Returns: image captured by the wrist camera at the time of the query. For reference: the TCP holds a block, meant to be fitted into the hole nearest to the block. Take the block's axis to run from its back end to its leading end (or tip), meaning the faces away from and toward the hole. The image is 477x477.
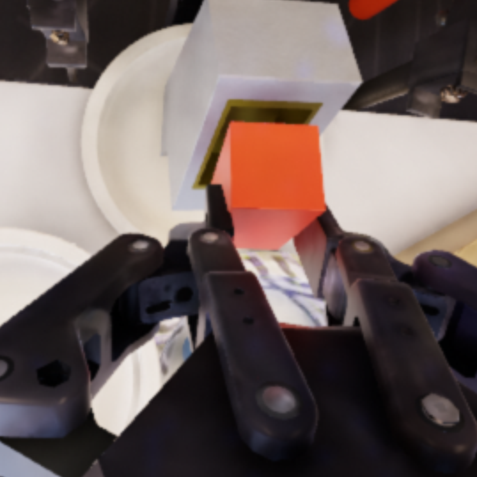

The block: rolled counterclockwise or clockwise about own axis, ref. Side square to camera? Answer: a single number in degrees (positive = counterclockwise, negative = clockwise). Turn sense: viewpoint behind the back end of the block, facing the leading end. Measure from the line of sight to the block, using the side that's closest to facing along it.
-12.1

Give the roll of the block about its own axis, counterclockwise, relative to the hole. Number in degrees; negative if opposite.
6.7

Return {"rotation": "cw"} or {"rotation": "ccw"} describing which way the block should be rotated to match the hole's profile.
{"rotation": "cw"}

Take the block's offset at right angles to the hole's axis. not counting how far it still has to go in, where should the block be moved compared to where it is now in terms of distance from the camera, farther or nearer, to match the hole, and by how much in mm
farther, 8.4 mm

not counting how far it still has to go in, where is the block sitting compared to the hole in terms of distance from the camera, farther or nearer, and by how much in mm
nearer, 8.4 mm

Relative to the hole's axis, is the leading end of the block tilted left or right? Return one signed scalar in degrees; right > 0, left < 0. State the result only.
7.0

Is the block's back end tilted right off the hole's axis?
no

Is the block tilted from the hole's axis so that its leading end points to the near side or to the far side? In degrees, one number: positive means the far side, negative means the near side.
-5.4

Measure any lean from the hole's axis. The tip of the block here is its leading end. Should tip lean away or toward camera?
away

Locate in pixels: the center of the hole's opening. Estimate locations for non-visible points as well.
x=248, y=152

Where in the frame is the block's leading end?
x=256, y=158

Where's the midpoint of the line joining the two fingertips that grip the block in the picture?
x=259, y=208

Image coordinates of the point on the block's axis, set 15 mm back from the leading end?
x=257, y=195

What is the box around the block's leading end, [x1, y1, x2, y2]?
[210, 120, 318, 185]

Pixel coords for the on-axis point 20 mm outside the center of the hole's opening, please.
x=255, y=196

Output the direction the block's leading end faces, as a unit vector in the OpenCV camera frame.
[0.01, -0.94, 0.35]

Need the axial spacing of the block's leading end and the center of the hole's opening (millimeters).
7.8 mm

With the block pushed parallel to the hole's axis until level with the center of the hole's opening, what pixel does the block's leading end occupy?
x=253, y=140

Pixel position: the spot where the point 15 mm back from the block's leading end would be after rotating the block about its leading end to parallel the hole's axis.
x=262, y=193
